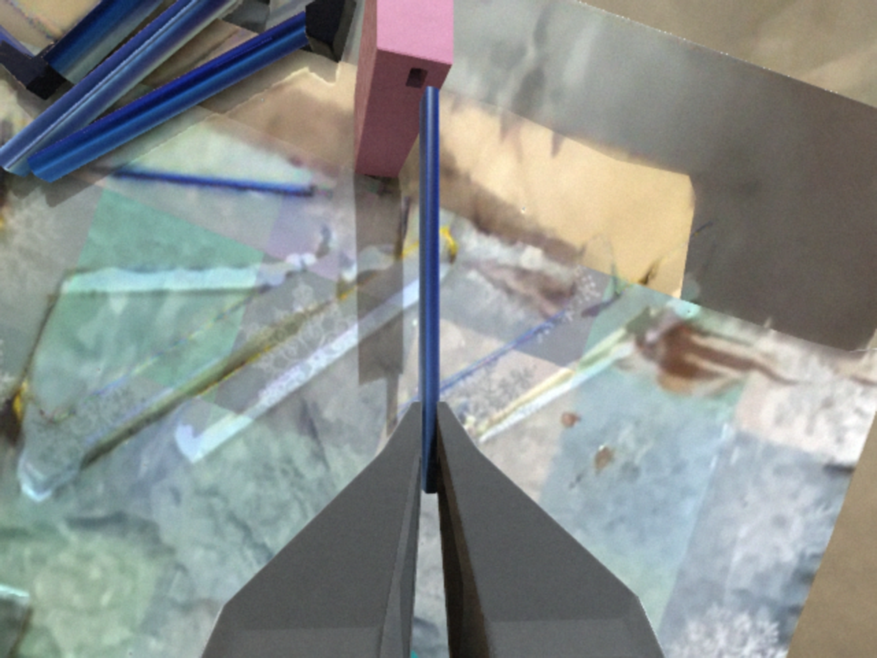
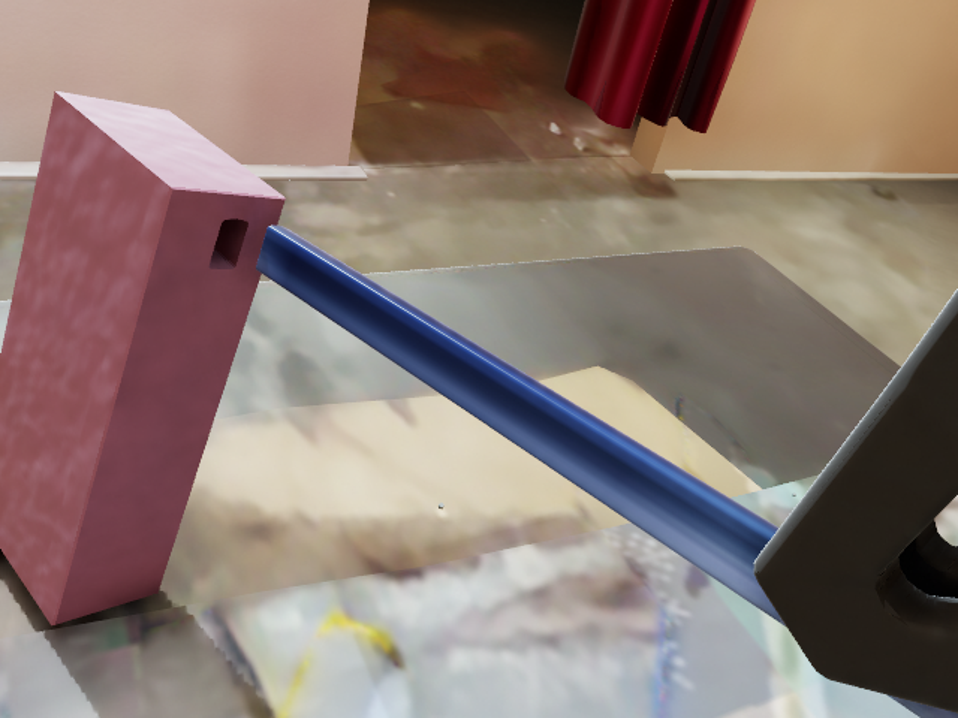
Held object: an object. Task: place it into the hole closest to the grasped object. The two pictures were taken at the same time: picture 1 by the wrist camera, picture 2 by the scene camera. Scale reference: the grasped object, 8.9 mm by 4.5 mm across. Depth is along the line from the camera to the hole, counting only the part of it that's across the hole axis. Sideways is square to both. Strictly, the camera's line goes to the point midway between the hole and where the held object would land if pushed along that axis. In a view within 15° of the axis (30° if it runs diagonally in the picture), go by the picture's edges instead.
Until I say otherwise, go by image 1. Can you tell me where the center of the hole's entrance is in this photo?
[416, 78]
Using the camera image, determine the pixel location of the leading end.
[429, 95]
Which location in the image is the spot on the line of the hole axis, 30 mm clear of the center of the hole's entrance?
[416, 167]
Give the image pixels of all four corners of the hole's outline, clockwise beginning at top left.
[411, 66], [428, 70], [421, 88], [405, 85]
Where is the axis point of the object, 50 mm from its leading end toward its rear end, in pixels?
[429, 241]
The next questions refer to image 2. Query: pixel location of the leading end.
[271, 248]
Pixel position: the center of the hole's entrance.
[229, 244]
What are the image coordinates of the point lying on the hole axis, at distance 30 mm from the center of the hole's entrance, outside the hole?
[328, 327]
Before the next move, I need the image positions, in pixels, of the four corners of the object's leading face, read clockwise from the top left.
[267, 223], [287, 226], [274, 271], [254, 269]
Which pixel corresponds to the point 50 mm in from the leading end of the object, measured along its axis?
[463, 371]
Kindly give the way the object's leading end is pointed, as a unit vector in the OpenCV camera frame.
[-0.71, -0.44, 0.55]
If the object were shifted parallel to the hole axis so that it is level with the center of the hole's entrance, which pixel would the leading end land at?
[249, 231]
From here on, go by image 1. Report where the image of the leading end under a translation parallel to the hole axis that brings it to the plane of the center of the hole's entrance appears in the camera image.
[429, 74]
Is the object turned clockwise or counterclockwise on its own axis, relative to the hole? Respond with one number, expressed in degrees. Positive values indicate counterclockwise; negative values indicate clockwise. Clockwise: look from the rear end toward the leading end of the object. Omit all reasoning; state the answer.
-3
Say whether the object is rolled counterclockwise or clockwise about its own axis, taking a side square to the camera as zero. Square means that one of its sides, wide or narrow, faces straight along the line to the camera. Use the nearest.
clockwise
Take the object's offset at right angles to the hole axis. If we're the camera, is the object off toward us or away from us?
toward us
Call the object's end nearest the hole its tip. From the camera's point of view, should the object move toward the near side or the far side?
Toward the far side.
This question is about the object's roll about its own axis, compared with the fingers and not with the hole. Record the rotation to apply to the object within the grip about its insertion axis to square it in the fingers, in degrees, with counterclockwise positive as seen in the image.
+18°
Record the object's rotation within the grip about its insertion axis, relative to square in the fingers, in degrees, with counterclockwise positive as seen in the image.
-18°
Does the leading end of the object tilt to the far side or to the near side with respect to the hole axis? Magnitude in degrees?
far side, 6°
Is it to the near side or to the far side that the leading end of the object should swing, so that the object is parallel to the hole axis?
near side
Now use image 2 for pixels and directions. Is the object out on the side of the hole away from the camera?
Yes
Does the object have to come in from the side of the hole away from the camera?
Yes
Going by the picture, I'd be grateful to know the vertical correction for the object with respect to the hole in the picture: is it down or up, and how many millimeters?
Down, 4.3 mm
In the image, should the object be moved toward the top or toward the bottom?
Bottom
